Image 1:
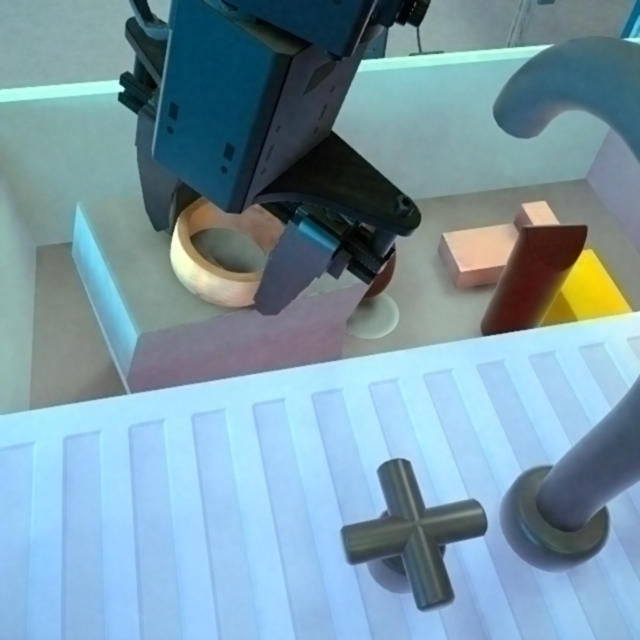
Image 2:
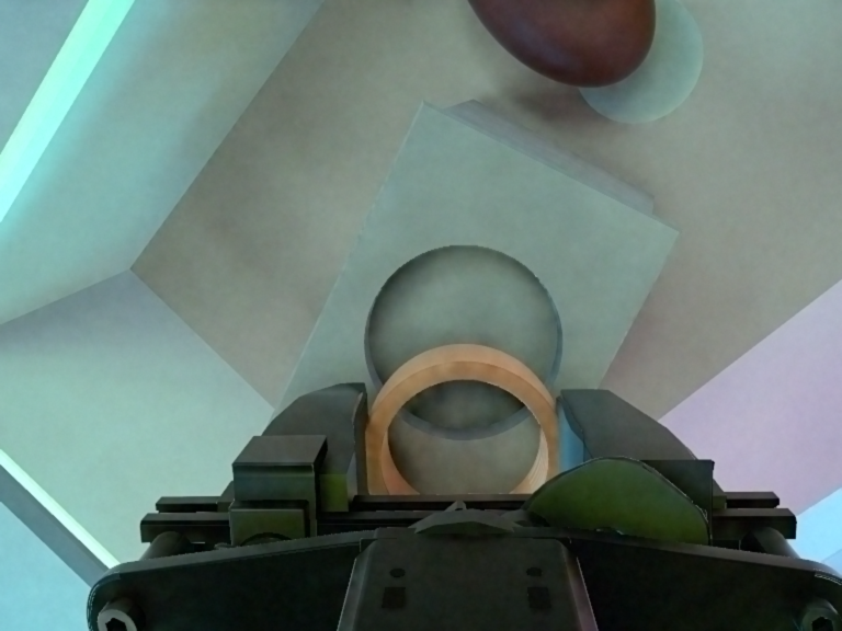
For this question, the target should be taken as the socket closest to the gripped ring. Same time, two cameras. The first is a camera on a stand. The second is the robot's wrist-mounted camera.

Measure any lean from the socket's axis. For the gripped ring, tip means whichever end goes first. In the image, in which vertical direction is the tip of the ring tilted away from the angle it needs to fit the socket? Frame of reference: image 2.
Up
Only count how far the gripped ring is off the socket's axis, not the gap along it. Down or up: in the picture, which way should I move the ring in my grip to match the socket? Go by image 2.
up
